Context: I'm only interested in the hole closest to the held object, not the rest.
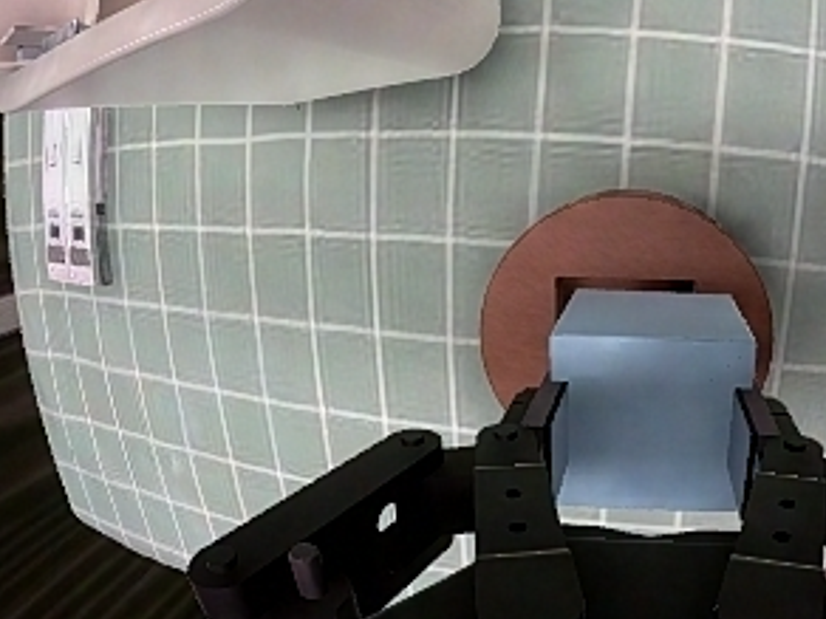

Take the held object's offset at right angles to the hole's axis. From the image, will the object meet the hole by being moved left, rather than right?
Yes

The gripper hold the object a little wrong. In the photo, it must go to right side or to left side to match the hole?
Left side

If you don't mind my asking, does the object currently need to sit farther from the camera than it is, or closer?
farther

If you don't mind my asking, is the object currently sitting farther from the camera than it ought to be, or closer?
closer
